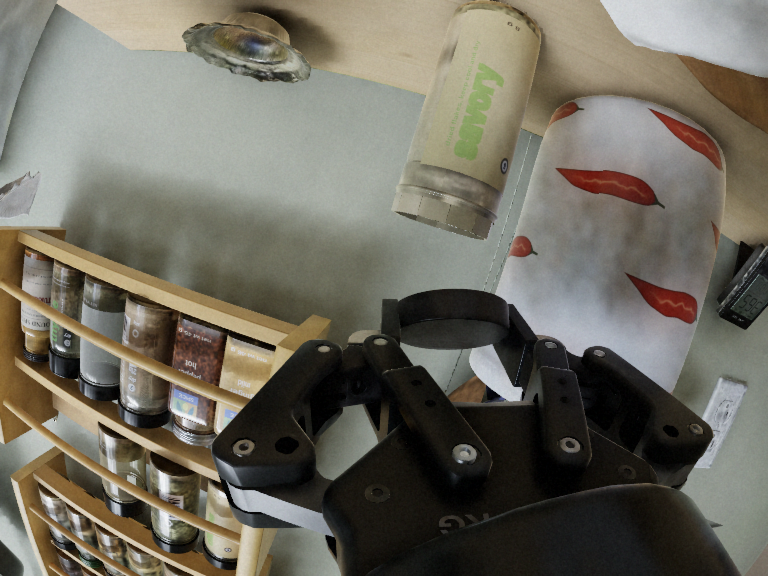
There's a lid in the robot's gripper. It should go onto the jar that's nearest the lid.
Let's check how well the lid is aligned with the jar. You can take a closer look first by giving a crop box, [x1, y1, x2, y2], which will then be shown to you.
[370, 140, 640, 410]
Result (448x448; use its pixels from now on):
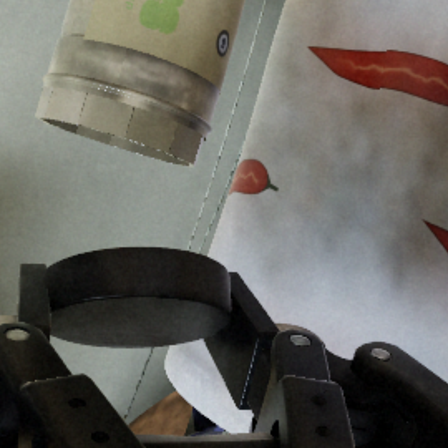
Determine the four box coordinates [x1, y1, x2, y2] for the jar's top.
[36, 116, 195, 167]
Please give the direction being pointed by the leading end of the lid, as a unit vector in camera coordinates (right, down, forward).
[0.04, -0.92, 0.39]
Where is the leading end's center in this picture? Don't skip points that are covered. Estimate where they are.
(134, 283)
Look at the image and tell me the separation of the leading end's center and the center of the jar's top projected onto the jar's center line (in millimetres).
33.6 mm
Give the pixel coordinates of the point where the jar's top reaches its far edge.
(117, 147)
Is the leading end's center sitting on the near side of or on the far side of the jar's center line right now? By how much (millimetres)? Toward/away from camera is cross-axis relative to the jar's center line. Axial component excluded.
Unclear from this view: somewhere between 17.0 mm to the near side and 6.0 mm to the far side. I'd look again from closer, or from another side.
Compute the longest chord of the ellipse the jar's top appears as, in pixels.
167 px
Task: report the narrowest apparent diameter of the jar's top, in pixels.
11 px
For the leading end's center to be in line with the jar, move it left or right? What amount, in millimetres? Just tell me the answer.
left, 15.8 mm
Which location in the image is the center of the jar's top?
(115, 142)
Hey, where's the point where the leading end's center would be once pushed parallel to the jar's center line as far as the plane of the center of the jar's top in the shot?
(173, 160)
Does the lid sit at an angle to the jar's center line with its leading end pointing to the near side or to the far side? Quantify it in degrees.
far side, 29 degrees
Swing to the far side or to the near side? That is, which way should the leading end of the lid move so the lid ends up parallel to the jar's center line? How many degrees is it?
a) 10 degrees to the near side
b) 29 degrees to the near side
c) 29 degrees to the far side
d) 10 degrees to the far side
b
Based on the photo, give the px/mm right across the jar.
3.8
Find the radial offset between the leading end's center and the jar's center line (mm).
15.8 mm
